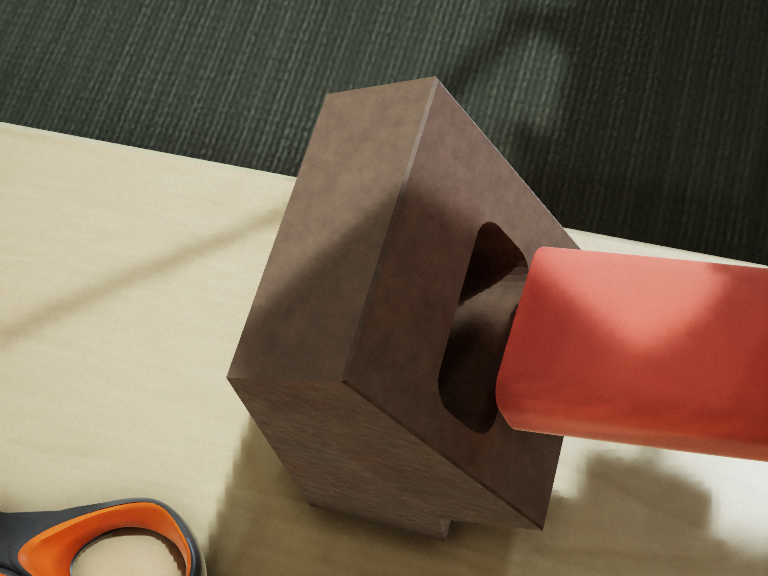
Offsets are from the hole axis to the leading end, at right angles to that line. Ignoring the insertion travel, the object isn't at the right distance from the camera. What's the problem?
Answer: It's too far from the camera.
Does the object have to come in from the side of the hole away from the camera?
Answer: Yes
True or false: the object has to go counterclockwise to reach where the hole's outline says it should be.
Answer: True.
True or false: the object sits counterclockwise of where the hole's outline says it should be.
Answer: False.
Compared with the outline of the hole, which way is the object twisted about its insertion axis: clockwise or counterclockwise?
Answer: It's twisted clockwise.
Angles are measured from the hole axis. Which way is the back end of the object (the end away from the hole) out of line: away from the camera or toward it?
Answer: Away from the camera
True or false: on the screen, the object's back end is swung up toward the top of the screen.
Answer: False
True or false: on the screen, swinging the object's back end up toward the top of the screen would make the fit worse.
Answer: False
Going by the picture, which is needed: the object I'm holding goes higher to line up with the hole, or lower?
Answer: higher
